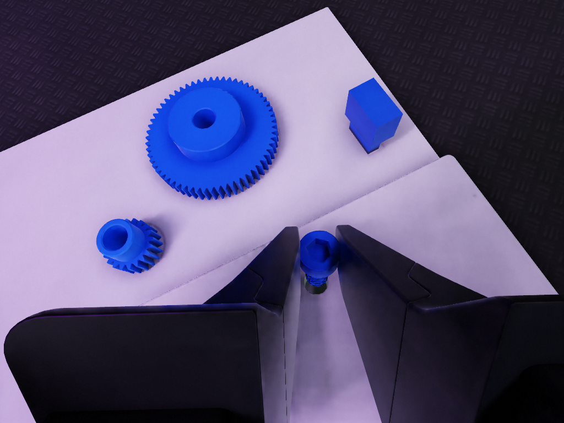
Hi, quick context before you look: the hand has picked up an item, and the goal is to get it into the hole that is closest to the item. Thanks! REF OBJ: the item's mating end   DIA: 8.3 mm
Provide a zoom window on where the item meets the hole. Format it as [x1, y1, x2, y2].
[270, 240, 370, 340]
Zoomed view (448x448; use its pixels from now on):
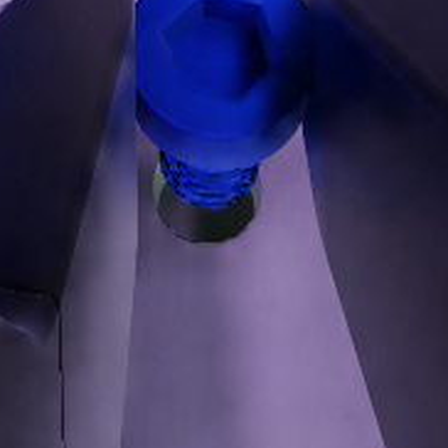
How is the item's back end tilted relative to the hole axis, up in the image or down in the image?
up
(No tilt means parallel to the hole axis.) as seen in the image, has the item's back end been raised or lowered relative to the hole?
it's been raised.
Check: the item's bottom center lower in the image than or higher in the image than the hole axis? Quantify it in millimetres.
higher, 2 mm
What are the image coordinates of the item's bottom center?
(209, 159)
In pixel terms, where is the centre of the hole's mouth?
(206, 188)
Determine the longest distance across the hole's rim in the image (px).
109 px
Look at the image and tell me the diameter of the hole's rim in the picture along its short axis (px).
105 px
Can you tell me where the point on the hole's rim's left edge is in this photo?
(153, 189)
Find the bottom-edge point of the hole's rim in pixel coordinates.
(208, 243)
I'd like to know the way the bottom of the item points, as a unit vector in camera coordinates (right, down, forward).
[0.07, 0.43, 0.90]
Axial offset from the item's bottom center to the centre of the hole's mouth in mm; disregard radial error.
Hard to tell when looking along the axis: roughly 2 to 16 mm. A side view would settle it.
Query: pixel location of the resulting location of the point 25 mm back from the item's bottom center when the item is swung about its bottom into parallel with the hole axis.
(211, 102)
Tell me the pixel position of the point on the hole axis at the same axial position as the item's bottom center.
(207, 182)
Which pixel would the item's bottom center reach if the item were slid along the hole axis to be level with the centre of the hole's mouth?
(209, 166)
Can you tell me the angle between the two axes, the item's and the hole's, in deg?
6°
